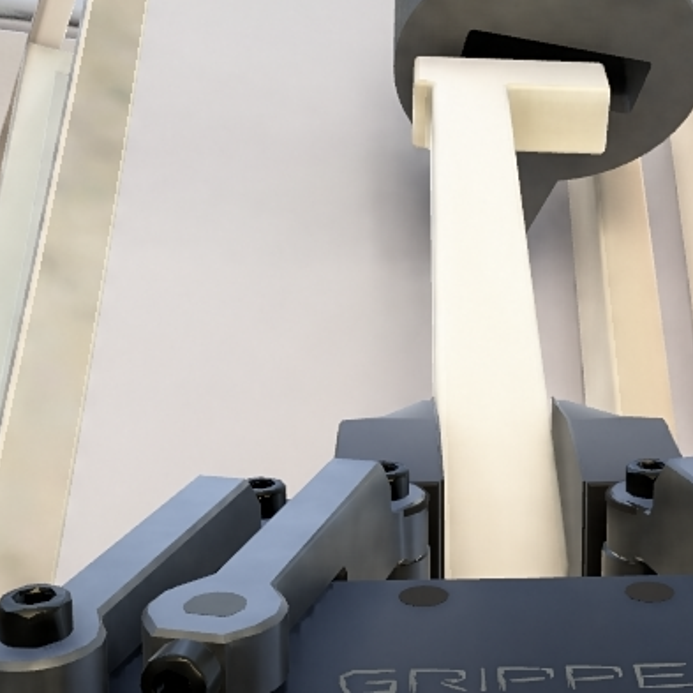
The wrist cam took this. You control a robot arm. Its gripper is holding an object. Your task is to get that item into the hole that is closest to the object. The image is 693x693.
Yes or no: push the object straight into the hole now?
No. Swing the object's rear end 19.6° away from the viewer, pivoting on its leading end. Twist it 11.2° clockwise, as seen from its rear end. Shift the object 10 mm to the right. Then push it straight in.
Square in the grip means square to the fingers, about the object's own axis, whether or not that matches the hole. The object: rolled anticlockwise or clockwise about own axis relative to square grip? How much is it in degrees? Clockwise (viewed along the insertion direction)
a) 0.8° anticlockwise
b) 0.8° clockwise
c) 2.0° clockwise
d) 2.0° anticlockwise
c
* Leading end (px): (507, 90)
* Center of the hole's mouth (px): (552, 72)
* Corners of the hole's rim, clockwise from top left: (469, 28), (653, 62), (629, 114), (451, 83)
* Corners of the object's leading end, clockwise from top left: (414, 54), (604, 61), (598, 126), (412, 120)
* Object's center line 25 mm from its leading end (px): (512, 136)
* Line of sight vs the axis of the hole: 41.8°
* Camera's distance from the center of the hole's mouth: 35.5 cm
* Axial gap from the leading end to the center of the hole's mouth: 5 mm
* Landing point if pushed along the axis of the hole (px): (506, 76)
